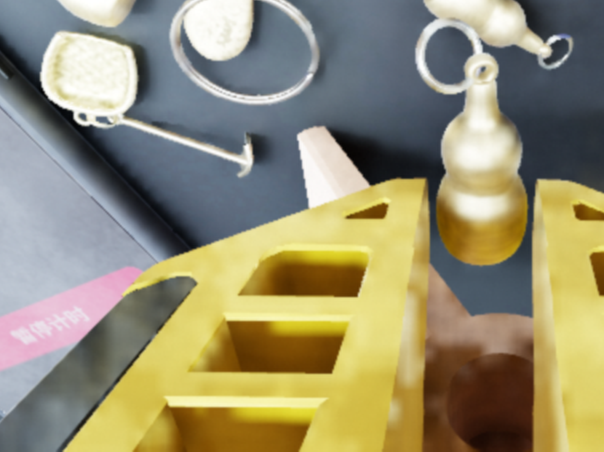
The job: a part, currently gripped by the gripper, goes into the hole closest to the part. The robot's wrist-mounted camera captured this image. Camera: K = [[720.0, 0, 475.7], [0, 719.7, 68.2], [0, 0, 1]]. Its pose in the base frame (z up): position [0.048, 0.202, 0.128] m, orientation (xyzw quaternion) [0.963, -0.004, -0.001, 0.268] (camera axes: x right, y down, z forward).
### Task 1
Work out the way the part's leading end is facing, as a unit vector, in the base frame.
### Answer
[0.00, -1.00, 0.03]
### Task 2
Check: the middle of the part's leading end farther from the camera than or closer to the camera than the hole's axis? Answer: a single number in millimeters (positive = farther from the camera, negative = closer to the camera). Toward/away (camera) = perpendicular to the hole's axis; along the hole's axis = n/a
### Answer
8
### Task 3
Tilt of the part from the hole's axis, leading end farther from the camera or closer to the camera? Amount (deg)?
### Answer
1° closer
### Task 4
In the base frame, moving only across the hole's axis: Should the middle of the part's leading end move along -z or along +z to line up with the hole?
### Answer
+z
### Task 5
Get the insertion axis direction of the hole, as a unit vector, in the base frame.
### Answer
[0.00, -1.00, 0.00]
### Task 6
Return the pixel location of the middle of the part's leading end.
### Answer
(482, 240)
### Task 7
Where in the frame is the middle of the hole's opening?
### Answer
(500, 400)
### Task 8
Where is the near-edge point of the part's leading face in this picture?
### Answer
(481, 270)
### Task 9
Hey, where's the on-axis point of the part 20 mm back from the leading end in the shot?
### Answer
(481, 109)
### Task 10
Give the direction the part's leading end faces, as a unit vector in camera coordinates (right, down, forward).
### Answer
[0.01, 0.87, 0.50]
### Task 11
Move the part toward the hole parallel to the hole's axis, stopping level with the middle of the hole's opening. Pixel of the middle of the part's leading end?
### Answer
(482, 352)
